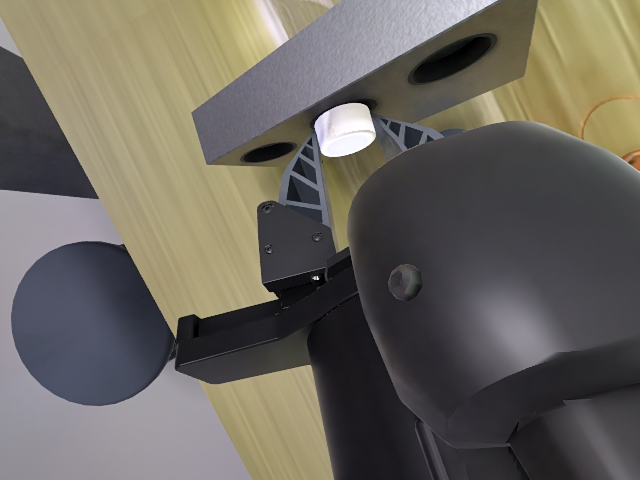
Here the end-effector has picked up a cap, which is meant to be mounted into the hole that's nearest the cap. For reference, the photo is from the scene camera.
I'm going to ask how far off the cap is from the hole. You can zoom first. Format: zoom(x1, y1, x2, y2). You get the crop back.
zoom(290, 80, 420, 210)
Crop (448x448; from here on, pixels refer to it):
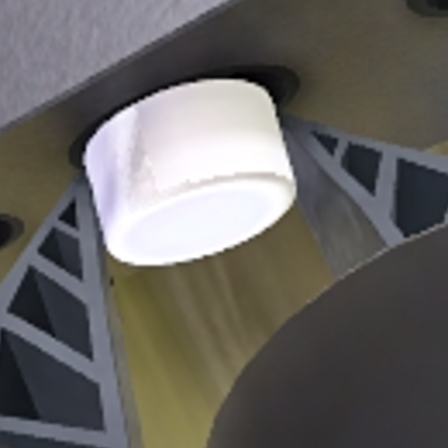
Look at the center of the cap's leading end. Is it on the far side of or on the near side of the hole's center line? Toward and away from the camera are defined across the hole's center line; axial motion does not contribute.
Near side
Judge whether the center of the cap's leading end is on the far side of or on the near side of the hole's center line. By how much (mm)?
3 mm to the near side
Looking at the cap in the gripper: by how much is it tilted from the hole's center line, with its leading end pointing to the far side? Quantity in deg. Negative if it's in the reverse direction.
8
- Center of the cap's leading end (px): (177, 132)
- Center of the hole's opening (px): (182, 124)
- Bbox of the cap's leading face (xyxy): [83, 75, 271, 180]
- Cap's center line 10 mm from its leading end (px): (194, 198)
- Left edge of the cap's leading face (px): (85, 163)
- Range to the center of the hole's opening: 16.5 cm
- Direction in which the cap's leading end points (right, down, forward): [-0.24, -0.97, 0.09]
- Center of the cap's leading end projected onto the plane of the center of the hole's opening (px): (173, 119)
